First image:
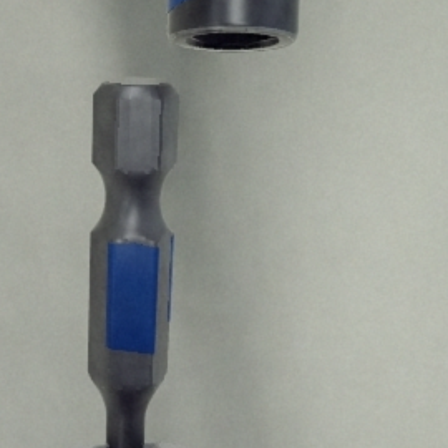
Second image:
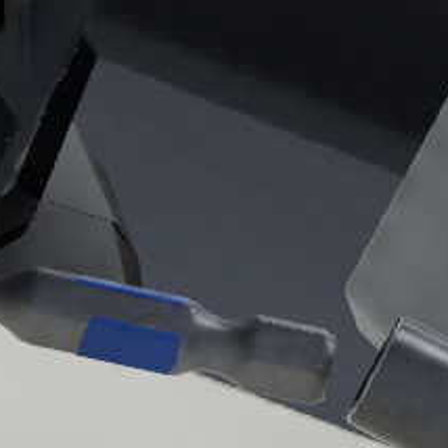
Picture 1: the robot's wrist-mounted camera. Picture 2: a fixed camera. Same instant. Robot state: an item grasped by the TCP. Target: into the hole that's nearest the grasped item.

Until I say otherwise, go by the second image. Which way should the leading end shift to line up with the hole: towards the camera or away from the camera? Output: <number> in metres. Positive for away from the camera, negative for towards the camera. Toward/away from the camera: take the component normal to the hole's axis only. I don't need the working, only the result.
-0.0075

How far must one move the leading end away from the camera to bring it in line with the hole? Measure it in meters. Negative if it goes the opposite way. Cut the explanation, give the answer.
-0.0075

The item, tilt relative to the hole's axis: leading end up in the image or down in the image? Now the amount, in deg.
Up, 15°

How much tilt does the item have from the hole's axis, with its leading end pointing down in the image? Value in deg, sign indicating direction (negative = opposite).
-15
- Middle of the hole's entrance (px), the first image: [232, 41]
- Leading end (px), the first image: [136, 80]
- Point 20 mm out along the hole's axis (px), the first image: [222, 294]
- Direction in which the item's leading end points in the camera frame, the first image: [0.01, -0.94, -0.34]
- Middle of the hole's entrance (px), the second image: [373, 367]
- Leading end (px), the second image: [330, 370]
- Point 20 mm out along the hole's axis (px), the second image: [160, 257]
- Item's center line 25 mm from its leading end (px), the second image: [39, 306]
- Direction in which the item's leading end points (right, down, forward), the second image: [0.97, 0.21, 0.10]
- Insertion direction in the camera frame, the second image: [0.88, 0.46, 0.10]
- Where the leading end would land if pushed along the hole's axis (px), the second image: [360, 385]
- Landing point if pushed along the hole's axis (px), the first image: [137, 44]

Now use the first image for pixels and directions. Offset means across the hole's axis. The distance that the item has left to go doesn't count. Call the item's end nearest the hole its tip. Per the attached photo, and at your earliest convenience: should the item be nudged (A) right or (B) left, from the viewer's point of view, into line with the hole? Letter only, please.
A

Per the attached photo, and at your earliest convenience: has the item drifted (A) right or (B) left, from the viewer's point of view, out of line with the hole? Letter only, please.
B

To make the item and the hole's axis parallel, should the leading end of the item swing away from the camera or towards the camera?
Away

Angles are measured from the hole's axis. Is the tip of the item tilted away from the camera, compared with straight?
No
